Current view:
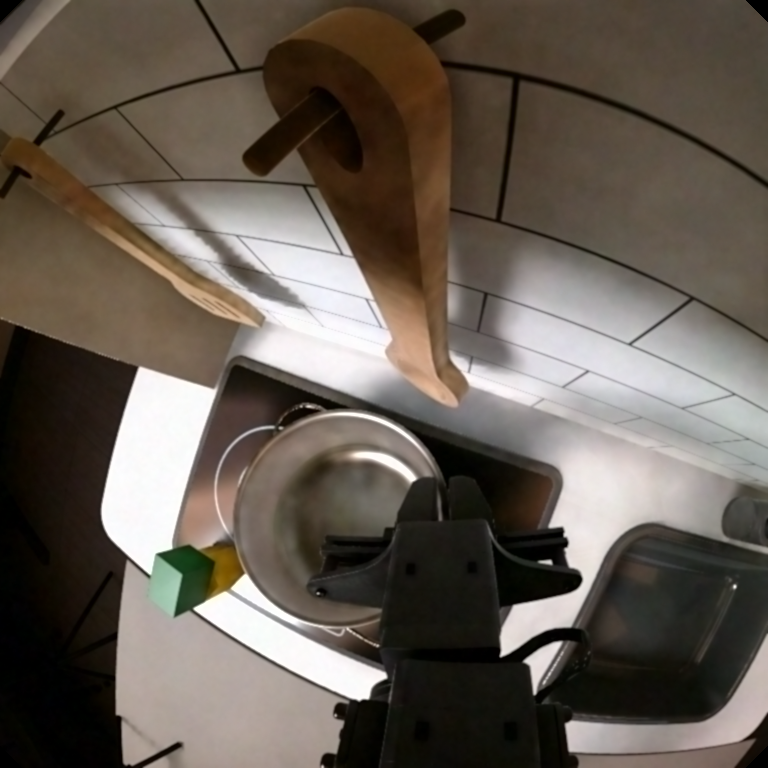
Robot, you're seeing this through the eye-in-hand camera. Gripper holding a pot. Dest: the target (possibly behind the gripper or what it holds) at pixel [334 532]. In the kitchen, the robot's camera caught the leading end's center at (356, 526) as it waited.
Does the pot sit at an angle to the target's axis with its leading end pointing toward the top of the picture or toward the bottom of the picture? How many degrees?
18° down
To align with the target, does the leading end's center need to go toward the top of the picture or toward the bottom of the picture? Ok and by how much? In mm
9.9 mm down
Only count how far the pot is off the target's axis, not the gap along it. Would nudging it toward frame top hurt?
Yes
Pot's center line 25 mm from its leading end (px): (345, 521)
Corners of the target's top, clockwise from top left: (233, 362), (556, 478), (456, 689), (174, 549)
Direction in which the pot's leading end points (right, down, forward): [0.18, 0.48, 0.86]
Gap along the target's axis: 18.3 mm
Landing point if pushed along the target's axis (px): (363, 521)
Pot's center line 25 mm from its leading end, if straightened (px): (345, 534)
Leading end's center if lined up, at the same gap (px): (326, 538)
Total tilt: 18°
